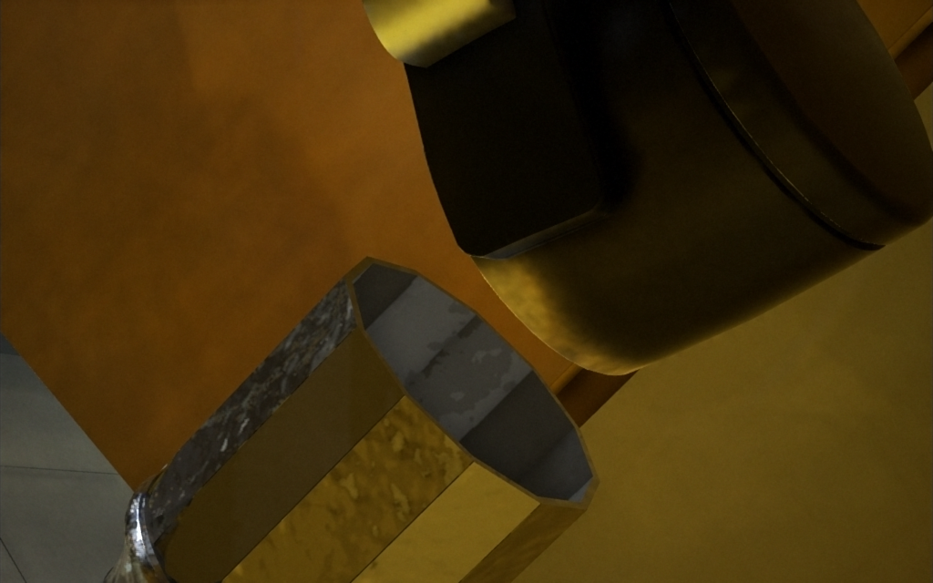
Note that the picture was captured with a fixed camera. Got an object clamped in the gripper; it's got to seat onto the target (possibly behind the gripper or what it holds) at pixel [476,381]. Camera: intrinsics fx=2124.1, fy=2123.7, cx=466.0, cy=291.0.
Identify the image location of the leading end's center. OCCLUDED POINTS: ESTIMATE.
(535, 223)
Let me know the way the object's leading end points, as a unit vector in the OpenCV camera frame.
[-0.75, 0.49, 0.45]
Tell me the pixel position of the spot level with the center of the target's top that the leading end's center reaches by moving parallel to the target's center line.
(430, 332)
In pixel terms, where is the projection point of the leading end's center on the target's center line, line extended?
(582, 273)
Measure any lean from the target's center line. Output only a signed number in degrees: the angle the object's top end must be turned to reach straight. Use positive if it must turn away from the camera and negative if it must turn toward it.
9
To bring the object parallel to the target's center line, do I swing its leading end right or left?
right
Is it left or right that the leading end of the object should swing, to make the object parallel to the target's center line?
right
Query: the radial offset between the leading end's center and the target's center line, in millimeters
9.9 mm
